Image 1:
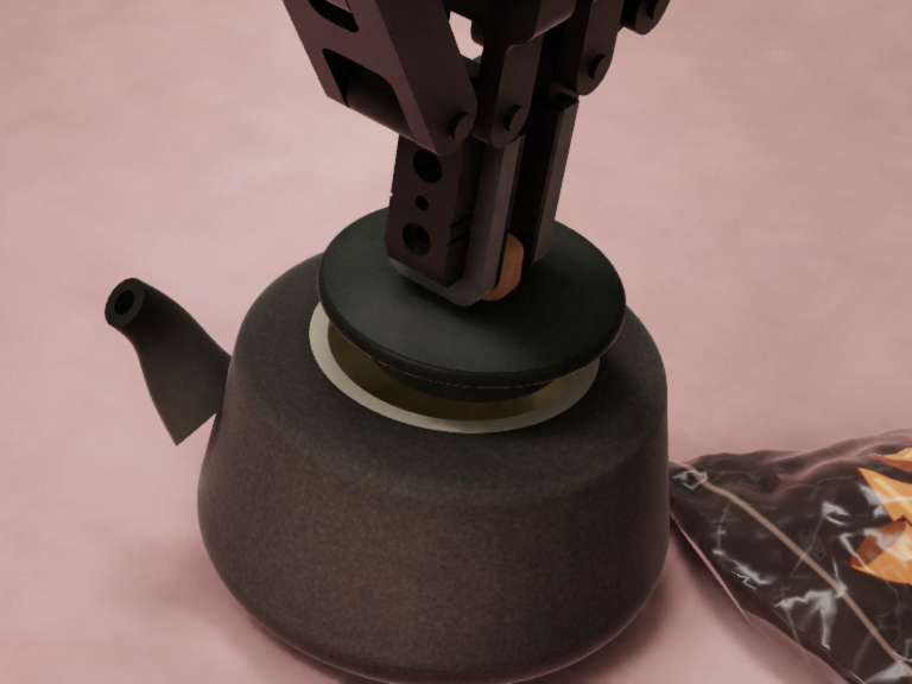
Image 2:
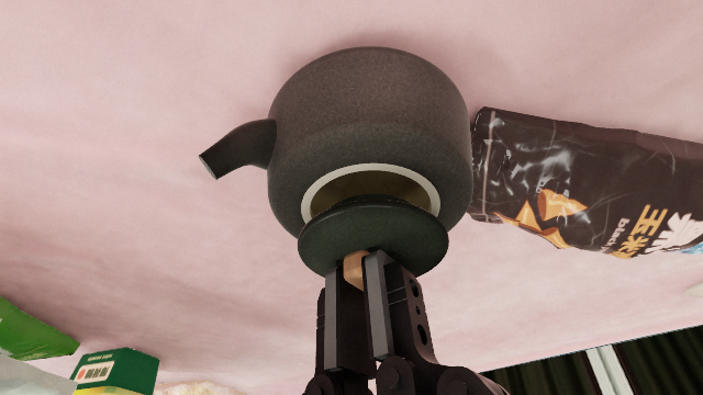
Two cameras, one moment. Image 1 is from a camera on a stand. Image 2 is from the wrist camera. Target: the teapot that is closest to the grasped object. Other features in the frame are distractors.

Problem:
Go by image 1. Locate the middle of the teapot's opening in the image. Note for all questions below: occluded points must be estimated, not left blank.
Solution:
[455, 340]
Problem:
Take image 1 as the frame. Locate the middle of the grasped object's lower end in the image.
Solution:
[465, 337]
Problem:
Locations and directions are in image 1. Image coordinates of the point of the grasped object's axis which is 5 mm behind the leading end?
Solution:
[468, 316]
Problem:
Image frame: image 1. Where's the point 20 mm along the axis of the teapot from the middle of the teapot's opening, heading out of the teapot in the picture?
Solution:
[465, 257]
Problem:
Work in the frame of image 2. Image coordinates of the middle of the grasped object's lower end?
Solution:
[371, 225]
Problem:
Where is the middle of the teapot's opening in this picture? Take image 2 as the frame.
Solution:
[370, 212]
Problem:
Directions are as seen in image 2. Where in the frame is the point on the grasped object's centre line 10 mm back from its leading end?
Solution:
[372, 245]
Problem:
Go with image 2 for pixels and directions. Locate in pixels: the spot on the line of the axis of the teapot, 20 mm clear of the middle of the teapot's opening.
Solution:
[372, 253]
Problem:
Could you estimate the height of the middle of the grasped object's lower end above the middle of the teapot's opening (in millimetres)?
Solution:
3.6 mm
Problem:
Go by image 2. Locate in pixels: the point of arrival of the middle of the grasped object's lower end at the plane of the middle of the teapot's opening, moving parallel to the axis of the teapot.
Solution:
[371, 218]
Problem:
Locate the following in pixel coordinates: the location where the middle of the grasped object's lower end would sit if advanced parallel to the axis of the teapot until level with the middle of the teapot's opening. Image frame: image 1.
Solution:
[463, 352]
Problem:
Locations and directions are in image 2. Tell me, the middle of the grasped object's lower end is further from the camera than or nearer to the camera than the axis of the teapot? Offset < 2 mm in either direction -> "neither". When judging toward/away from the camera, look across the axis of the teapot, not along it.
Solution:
further
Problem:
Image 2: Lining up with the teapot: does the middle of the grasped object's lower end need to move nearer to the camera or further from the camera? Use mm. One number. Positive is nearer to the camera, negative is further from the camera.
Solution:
4.0
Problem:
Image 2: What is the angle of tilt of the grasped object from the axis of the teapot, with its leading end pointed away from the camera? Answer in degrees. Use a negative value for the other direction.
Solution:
0
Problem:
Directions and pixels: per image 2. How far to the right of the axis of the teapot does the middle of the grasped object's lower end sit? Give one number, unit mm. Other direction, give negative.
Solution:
0.2
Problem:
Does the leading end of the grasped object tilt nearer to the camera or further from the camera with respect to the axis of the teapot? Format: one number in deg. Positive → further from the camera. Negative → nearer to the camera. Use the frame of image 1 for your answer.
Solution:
0
